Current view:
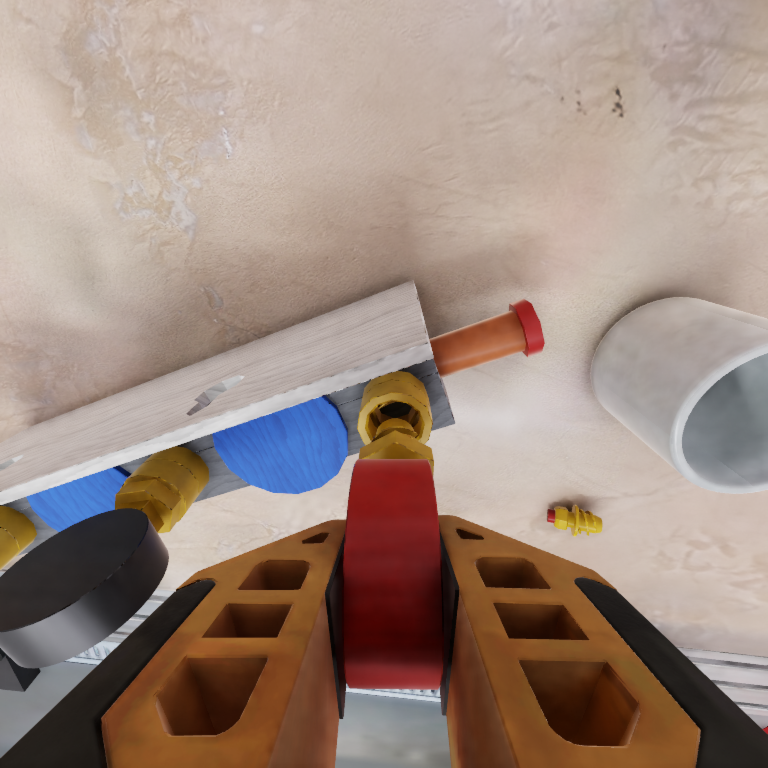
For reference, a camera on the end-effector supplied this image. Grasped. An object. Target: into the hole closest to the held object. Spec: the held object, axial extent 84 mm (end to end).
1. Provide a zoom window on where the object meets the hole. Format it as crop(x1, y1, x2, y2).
crop(290, 390, 480, 580)
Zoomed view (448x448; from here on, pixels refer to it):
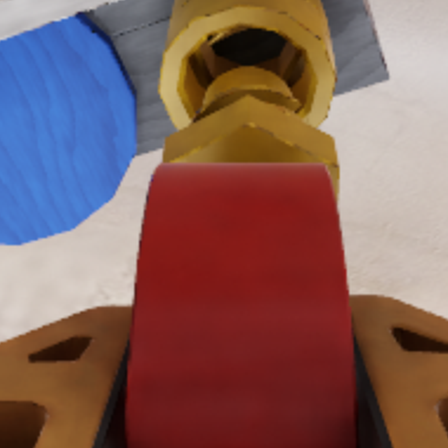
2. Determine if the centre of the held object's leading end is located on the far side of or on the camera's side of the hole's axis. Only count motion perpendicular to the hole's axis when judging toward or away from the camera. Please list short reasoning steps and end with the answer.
Leading end at (248, 100), hole at (246, 85)
Gap along the axis ≈ 0.2 mm
Pushed straight in, it lands at (248, 100)
Its miss has a component of 14.4 px away from the camera
Scale that way ≈ 5.13 px/mm
Offset = 14.4 / 5.13 = 2.8 mm
=> Far side
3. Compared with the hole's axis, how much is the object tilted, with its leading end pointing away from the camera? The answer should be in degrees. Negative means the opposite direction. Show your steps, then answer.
If it were straight, the object would be seen about 32° from end-on
It's seen about 31° from end-on
Its back end leans 32 - 31 = 1° towards the camera, so its leading end points away from the camera
=> 1
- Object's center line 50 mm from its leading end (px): (251, 326)
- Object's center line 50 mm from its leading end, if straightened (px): (244, 334)
